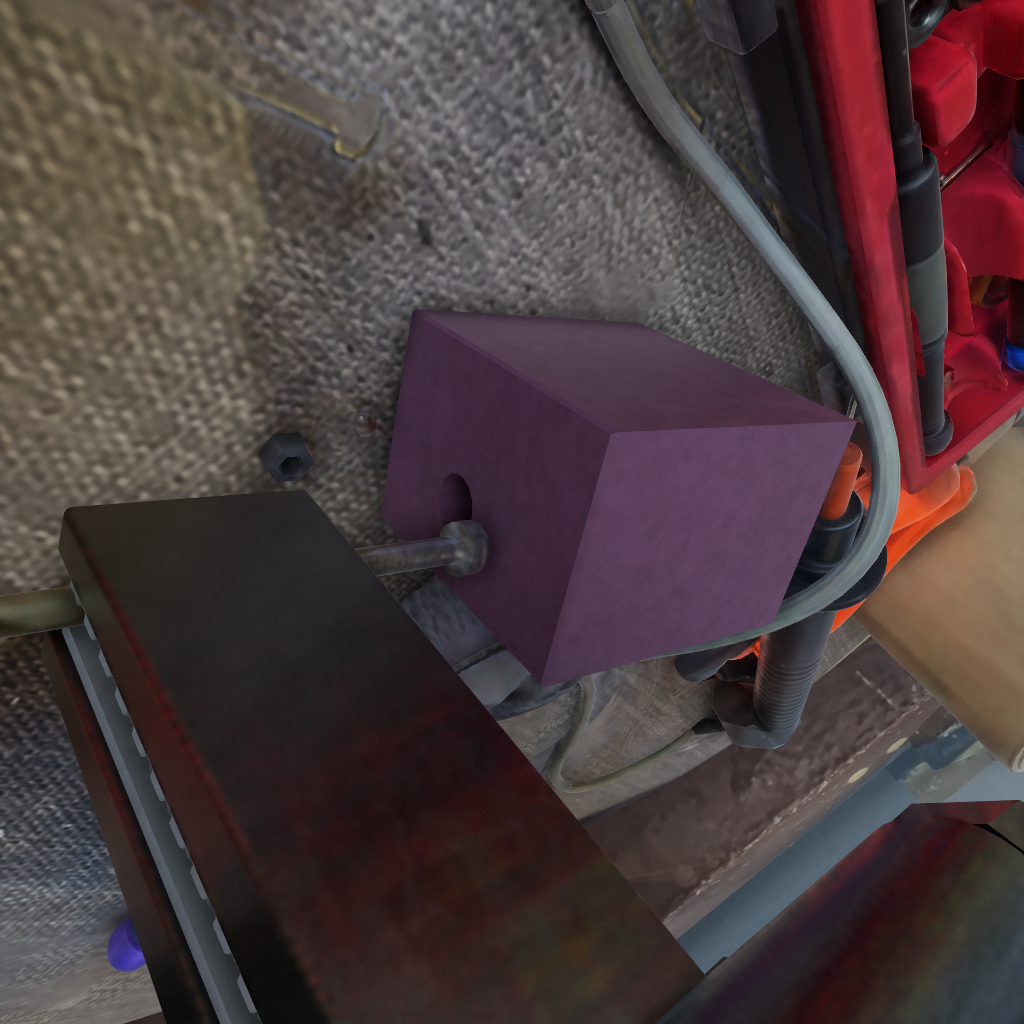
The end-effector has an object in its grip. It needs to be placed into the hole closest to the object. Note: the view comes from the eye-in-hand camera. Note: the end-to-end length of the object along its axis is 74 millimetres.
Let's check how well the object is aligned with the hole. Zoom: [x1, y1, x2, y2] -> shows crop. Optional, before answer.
[330, 470, 590, 730]
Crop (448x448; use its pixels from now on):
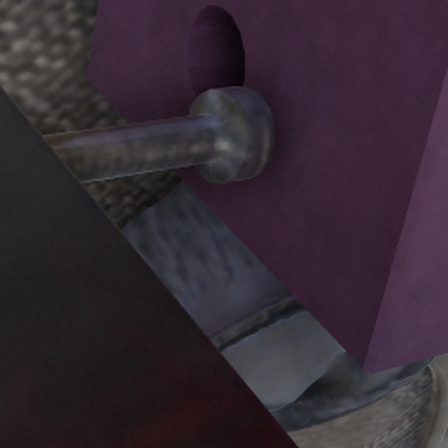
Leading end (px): [252, 131]
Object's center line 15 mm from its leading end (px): [89, 155]
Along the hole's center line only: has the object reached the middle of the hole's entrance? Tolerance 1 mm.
Yes
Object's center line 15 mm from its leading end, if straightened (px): [73, 156]
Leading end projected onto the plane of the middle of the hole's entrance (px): [258, 130]
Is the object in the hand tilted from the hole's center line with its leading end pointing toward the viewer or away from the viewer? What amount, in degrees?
Away, 8 degrees
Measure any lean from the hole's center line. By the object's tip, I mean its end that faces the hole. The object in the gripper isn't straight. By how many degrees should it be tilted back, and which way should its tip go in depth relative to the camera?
8°, tip toward the camera
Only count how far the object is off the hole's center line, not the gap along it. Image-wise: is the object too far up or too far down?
Too far down
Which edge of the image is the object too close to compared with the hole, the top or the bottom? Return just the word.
bottom
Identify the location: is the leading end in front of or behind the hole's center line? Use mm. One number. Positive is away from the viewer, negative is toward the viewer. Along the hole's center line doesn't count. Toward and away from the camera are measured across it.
-4.9
